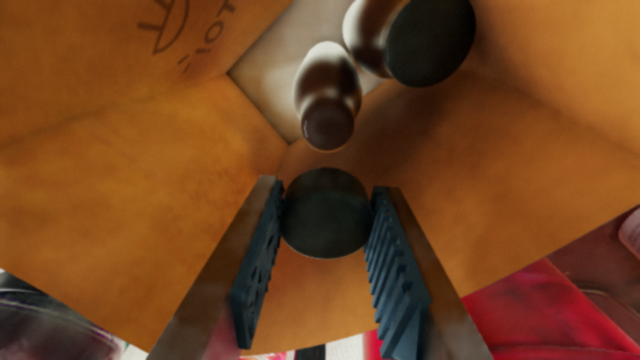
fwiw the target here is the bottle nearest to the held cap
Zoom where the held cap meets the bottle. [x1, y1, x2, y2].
[210, 70, 390, 250]
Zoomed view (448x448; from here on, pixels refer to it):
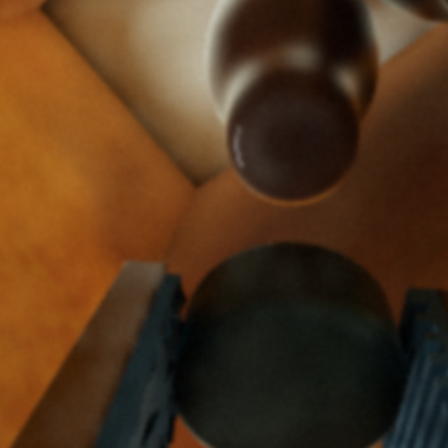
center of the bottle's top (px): (291, 152)
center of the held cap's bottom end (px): (288, 327)
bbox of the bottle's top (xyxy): [236, 96, 348, 202]
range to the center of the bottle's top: 10.7 cm
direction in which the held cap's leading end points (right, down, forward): [0.01, -0.57, 0.82]
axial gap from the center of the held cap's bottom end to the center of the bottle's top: 33.9 mm
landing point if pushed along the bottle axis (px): (290, 216)

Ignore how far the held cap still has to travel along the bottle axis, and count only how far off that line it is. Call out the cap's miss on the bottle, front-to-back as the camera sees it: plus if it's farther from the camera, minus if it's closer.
+13.9 mm
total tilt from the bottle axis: 2°
